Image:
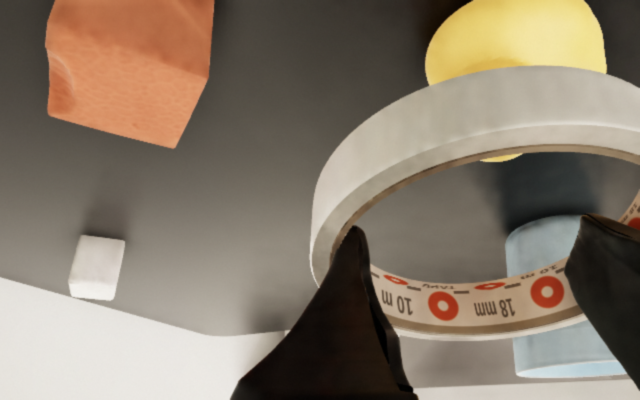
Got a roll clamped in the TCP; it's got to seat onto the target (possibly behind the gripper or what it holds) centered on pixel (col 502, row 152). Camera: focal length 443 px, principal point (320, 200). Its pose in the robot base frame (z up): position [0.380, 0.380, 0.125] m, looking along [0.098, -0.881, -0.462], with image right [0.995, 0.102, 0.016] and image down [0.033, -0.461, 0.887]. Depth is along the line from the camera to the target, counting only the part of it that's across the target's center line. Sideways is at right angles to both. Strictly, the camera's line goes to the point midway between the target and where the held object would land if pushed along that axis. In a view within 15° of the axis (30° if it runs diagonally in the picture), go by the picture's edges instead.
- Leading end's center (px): (478, 209)
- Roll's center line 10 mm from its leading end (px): (487, 240)
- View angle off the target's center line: 60 degrees
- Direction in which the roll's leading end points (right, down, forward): [0.03, -0.76, 0.65]
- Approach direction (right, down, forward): [-0.02, -0.89, 0.46]
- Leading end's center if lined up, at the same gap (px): (514, 199)
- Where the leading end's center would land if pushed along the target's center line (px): (469, 163)
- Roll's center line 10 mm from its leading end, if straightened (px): (486, 244)
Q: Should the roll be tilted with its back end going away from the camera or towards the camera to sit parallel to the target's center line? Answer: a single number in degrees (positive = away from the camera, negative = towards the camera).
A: 13
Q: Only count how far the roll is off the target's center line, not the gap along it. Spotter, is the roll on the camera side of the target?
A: No
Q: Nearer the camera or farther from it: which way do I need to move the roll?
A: Nearer the camera.
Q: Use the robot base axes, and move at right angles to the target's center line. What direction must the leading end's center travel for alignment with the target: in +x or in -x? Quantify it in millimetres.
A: 6.7 mm +x
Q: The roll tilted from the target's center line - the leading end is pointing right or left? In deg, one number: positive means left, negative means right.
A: 3
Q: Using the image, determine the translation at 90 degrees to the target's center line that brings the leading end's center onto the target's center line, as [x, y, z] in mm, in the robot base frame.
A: [6.7, 6.2, 0.0]
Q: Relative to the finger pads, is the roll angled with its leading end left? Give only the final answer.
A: No
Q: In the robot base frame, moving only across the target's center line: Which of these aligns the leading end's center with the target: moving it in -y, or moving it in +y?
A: +y
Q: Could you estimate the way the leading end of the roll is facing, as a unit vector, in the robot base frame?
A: [0.07, -0.22, -0.97]
